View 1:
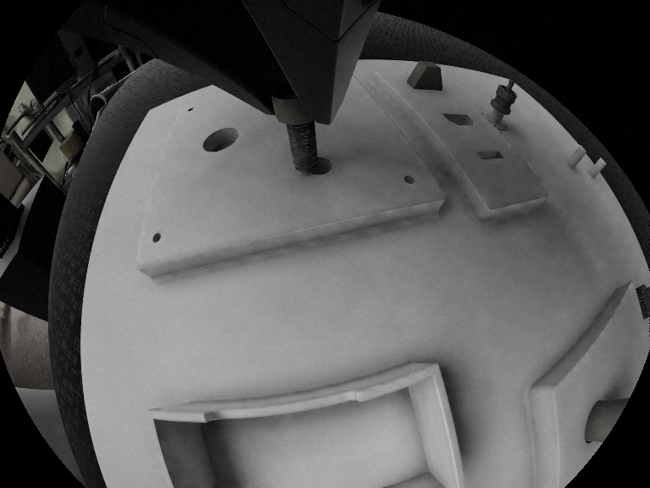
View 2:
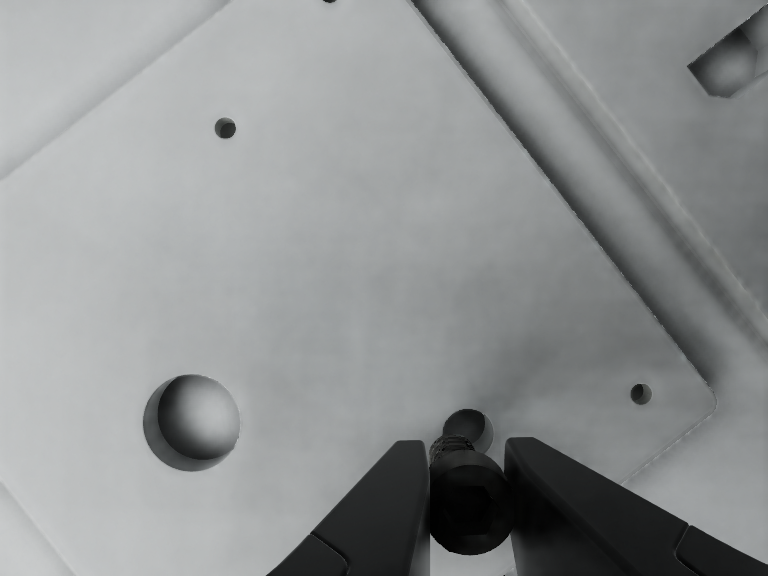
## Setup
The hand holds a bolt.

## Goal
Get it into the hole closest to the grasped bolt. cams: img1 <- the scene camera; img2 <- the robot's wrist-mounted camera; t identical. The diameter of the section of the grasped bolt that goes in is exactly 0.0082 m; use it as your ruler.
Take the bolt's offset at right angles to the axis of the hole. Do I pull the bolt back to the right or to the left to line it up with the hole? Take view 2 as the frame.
right
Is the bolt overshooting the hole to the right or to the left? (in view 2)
left
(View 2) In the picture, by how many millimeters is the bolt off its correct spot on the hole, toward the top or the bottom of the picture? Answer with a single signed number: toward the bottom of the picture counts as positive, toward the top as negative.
+3.2 mm
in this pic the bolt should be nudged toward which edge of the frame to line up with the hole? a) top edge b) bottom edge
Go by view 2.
a
